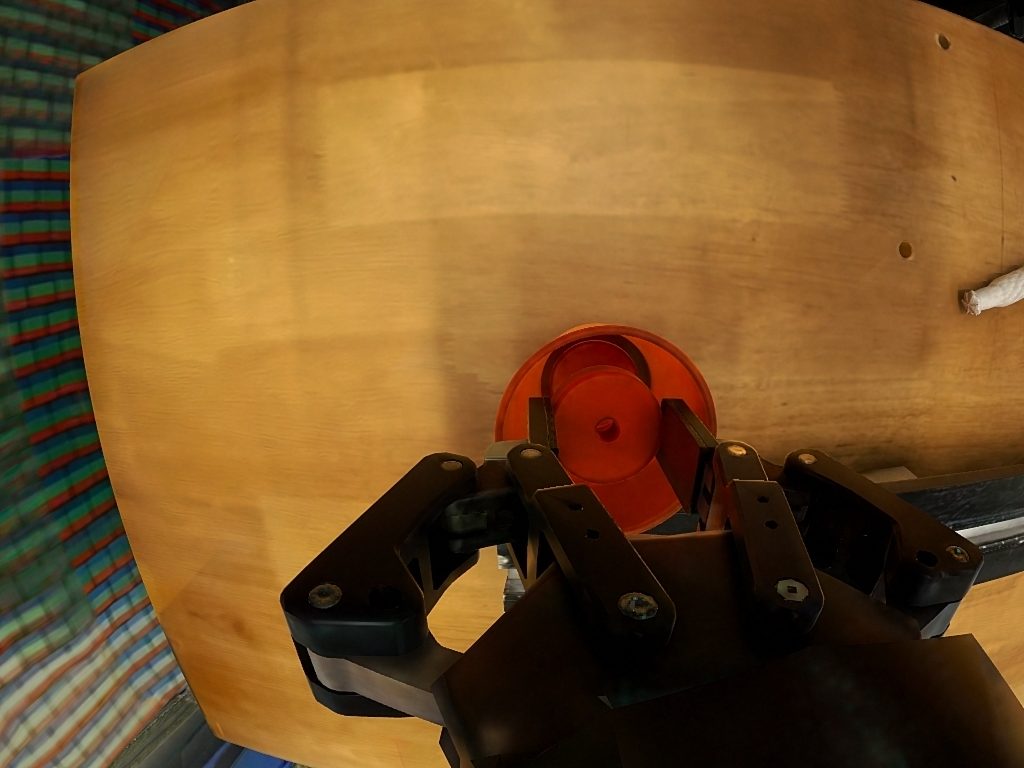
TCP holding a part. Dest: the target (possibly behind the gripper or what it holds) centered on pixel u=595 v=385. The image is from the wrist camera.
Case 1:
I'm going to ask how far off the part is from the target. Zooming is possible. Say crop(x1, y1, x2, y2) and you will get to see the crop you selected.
crop(480, 290, 700, 510)
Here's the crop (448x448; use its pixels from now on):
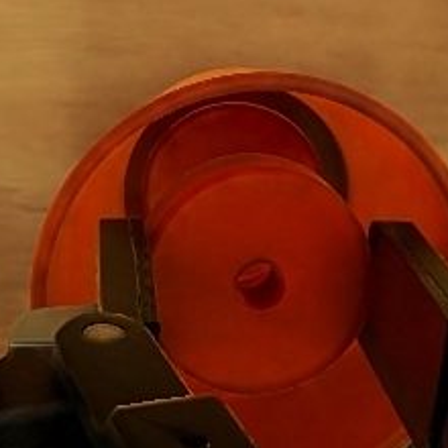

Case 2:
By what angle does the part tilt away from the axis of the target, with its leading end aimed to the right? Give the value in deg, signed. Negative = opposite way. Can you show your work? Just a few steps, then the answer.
Leading end at (248, 266)
10 mm back along its center line: (259, 282)
If it were straight, that would be at (251, 286)
The difference has a component of 8.9 px to the right
At about 6.47 px/mm, that's 8.9 / 6.47 = 1.4 mm
Its back end leans asin(1.4 / 10) = 8° that way, so its leading end points to the left
=> -8

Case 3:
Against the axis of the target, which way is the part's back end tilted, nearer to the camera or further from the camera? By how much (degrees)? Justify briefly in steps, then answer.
Leading end at (248, 266)
10 mm back along its center line: (259, 282)
If it were straight, that would be at (251, 286)
The difference has a component of 3.1 px nearer to the camera
At about 6.1 px/mm, that's 3.1 / 6.1 = 0.5 mm
Its back end leans asin(0.5 / 10) = 3° that way, so its leading end points further from the camera
=> Nearer, 3°
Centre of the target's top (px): (234, 193)
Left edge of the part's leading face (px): (134, 287)
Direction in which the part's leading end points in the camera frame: [-0.01, -0.18, 0.98]
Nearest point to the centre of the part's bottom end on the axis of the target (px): (244, 262)
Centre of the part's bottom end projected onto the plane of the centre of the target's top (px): (237, 196)
